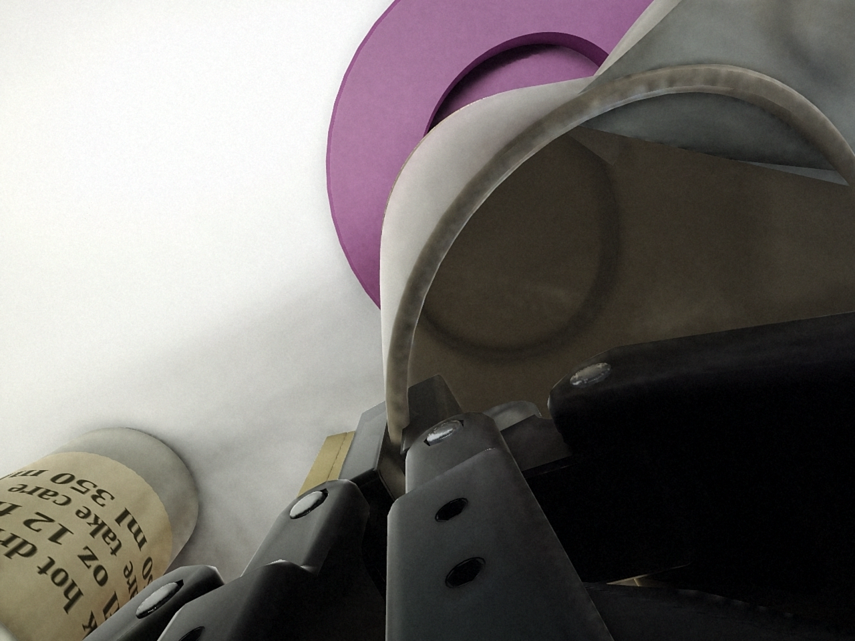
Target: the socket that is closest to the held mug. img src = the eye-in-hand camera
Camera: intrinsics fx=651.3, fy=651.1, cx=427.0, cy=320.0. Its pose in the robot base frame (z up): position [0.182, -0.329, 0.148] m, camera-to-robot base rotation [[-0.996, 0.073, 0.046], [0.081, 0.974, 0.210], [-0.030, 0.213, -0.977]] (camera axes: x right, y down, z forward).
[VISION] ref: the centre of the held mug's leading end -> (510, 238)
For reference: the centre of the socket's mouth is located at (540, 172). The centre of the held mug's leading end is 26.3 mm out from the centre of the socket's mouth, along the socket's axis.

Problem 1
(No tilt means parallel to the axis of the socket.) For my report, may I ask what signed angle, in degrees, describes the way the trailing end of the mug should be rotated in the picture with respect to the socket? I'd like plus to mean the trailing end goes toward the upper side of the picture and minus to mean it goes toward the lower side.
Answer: +7°
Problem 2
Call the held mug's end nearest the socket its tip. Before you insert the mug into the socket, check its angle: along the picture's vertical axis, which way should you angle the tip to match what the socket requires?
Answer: Down
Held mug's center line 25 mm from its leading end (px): (531, 258)
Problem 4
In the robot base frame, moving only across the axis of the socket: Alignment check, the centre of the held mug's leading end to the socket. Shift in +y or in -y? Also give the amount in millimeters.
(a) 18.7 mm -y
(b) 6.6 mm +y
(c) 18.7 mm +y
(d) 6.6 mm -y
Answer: a
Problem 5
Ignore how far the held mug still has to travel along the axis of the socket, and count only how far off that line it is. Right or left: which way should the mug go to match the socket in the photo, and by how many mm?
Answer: Right, 12.2 mm
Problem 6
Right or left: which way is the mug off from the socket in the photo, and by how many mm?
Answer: Left, 12.2 mm
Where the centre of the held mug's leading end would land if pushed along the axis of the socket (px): (503, 231)
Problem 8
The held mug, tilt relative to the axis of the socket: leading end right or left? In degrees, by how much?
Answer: 8° left
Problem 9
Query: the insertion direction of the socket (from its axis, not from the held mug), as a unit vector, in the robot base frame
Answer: [0.00, 0.00, -1.00]
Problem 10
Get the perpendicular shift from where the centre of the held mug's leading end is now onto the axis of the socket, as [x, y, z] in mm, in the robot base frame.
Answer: [-13.7, -18.7, 0.0]
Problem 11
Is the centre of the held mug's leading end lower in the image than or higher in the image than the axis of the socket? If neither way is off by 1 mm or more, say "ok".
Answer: Lower
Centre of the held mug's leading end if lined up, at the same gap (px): (553, 171)
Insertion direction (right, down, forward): [0.03, -0.21, 0.98]
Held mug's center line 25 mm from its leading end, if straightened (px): (519, 247)
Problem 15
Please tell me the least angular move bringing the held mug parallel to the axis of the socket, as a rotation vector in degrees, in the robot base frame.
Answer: [7, 7, 0]
